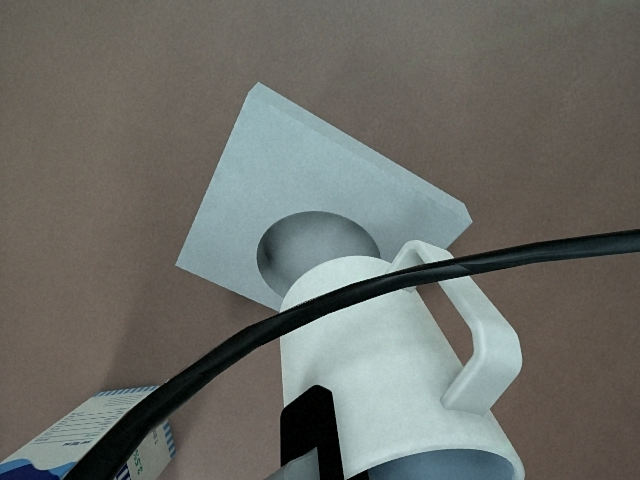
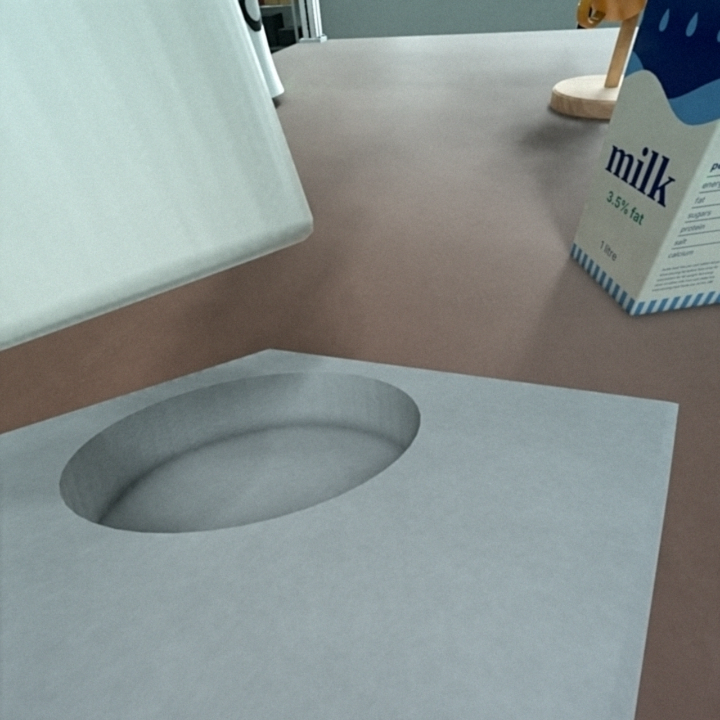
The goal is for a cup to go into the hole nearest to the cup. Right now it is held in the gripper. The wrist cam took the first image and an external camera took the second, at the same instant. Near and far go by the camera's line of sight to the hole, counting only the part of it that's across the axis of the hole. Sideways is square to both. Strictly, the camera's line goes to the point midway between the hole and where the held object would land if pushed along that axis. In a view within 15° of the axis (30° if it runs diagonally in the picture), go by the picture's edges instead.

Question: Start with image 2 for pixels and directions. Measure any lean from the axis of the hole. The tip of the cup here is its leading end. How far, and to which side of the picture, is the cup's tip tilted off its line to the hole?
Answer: 14° to the right
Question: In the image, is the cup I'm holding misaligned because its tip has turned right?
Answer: Yes
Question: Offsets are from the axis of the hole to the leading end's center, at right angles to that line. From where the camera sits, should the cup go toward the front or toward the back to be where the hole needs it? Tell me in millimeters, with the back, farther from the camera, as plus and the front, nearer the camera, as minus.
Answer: -15.0 mm
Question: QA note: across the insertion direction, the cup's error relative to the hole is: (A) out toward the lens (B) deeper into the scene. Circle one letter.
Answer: B
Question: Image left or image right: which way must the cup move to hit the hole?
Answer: Image right
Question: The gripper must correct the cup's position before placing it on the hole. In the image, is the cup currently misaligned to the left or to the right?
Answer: To the left
